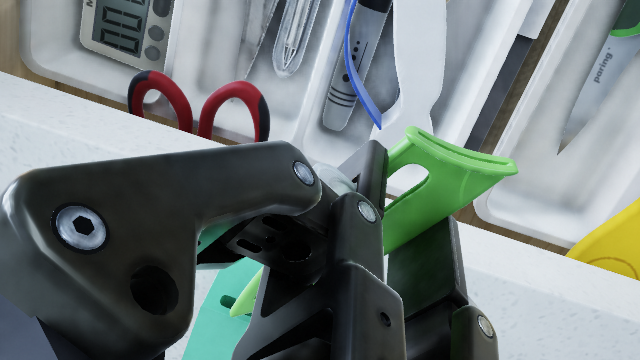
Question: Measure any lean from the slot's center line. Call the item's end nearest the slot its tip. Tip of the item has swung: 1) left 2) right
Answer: 1
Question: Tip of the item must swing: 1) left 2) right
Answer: 2
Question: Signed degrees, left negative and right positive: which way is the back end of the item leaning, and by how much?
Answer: +28°
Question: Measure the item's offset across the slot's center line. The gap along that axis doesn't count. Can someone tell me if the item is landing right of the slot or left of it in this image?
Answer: It's landing left of it.
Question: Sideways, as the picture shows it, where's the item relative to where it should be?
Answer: Too far left
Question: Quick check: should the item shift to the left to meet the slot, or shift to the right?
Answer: It should shift to the right.
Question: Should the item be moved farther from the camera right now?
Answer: Yes
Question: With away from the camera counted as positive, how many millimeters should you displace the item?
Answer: 10.5 mm
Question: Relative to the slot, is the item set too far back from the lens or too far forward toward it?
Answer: Too far forward toward the lens, 10.5 mm.
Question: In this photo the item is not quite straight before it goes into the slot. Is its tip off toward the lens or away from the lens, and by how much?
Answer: Away from the lens, 2°
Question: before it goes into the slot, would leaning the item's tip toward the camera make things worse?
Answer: no
